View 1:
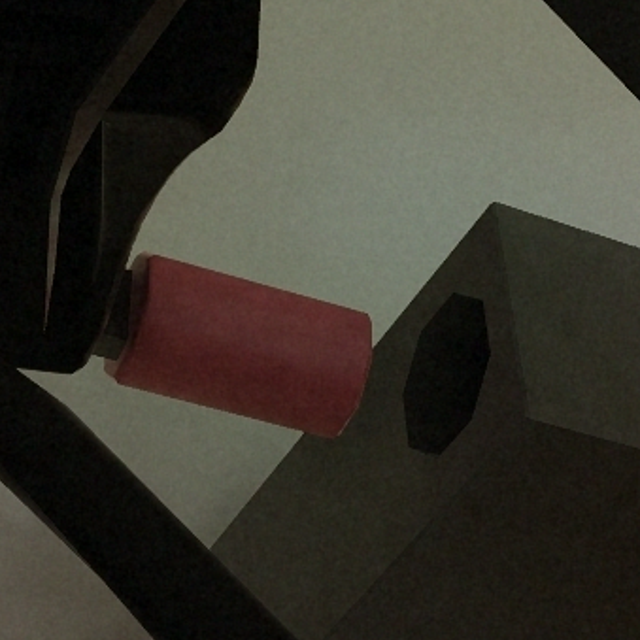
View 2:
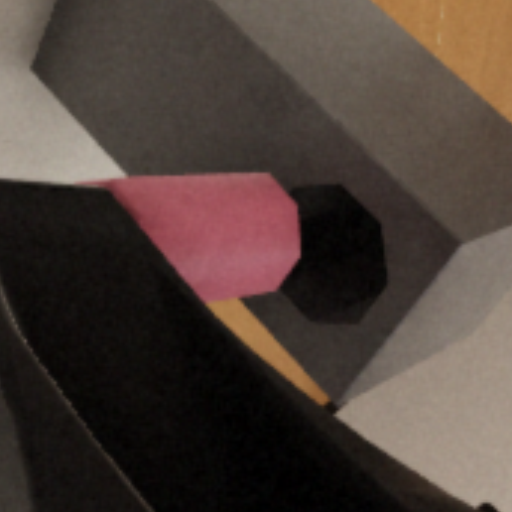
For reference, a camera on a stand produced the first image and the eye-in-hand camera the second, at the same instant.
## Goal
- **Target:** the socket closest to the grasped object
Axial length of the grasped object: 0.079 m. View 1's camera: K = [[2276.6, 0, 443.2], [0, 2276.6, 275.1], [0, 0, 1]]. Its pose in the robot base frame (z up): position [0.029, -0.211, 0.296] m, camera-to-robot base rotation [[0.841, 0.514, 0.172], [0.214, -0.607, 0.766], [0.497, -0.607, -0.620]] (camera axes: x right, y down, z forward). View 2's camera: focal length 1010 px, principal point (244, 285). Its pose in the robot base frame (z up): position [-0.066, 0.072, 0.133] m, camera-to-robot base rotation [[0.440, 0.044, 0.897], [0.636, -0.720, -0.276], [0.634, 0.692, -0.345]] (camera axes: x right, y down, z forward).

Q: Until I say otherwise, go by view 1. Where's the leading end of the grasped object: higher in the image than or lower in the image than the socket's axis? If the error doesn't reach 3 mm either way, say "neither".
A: lower

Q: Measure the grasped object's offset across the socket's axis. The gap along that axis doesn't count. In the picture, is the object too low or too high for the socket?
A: It's too low in the picture.

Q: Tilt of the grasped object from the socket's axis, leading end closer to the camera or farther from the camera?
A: closer

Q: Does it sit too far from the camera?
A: Yes.

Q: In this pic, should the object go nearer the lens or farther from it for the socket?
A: Nearer
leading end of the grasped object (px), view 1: (349, 375)
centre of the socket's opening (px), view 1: (445, 374)
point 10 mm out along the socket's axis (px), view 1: (386, 358)
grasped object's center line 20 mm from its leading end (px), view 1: (222, 341)
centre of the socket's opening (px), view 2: (325, 255)
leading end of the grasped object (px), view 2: (257, 232)
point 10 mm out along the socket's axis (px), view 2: (289, 267)
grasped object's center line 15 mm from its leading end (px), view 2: (193, 238)
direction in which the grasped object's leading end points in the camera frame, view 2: [0.66, -0.11, 0.74]
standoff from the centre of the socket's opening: 12.0 mm
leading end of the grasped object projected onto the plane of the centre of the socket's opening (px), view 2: (301, 219)
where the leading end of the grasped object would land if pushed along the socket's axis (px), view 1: (419, 394)

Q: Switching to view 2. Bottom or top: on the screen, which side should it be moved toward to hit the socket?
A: bottom

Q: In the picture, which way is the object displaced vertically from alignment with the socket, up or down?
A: Up
